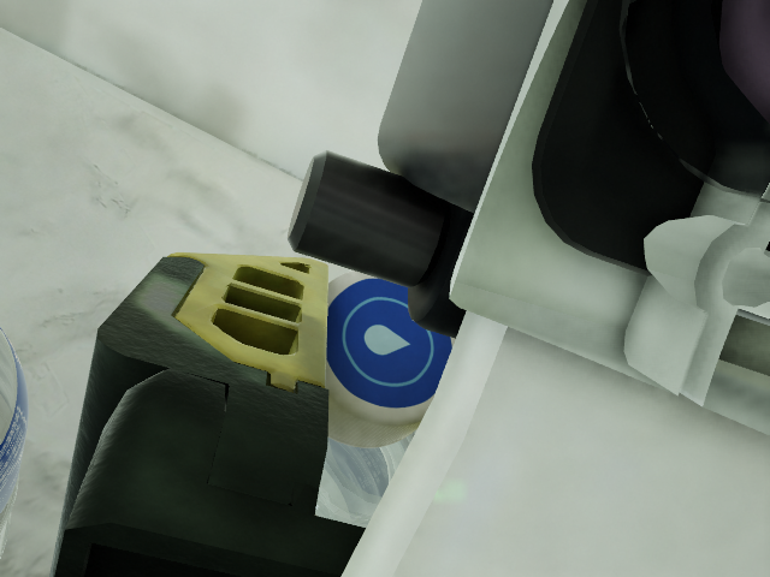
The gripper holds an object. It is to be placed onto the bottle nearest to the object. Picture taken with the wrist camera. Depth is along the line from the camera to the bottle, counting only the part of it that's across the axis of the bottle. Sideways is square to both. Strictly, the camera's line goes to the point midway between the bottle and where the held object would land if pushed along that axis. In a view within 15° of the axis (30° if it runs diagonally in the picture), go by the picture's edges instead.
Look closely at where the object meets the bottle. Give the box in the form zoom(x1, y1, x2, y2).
zoom(20, 90, 470, 540)
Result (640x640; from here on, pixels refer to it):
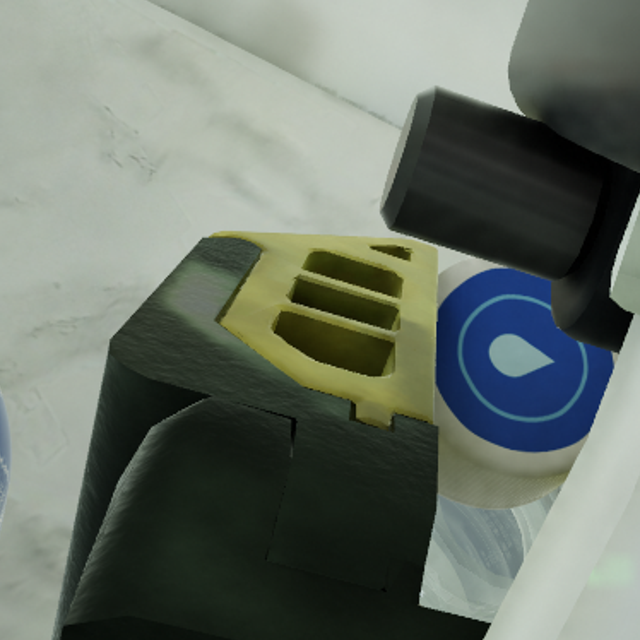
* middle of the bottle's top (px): (517, 495)
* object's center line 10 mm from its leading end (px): (509, 371)
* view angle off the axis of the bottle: 32 degrees
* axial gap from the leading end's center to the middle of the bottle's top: 0.4 cm
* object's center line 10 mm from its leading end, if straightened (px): (516, 366)
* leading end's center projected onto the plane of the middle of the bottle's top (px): (475, 407)
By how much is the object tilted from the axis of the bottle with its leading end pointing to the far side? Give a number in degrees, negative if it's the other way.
7
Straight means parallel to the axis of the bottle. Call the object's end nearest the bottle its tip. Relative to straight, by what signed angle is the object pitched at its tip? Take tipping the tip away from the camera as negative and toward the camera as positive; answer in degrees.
-7°
